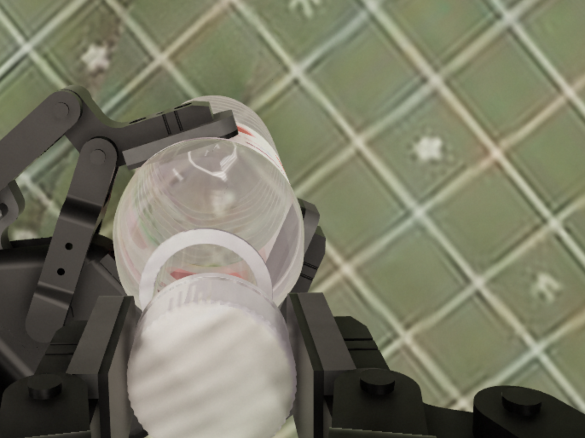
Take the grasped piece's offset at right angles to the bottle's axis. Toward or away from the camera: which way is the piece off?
Toward the camera
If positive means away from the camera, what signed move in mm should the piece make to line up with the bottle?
+2 mm
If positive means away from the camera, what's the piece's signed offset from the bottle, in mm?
-2 mm
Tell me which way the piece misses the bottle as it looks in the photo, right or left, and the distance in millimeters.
Right, 2 millimeters
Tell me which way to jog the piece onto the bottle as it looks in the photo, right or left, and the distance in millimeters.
Left, 2 millimeters
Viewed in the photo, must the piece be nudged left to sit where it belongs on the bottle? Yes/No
Yes
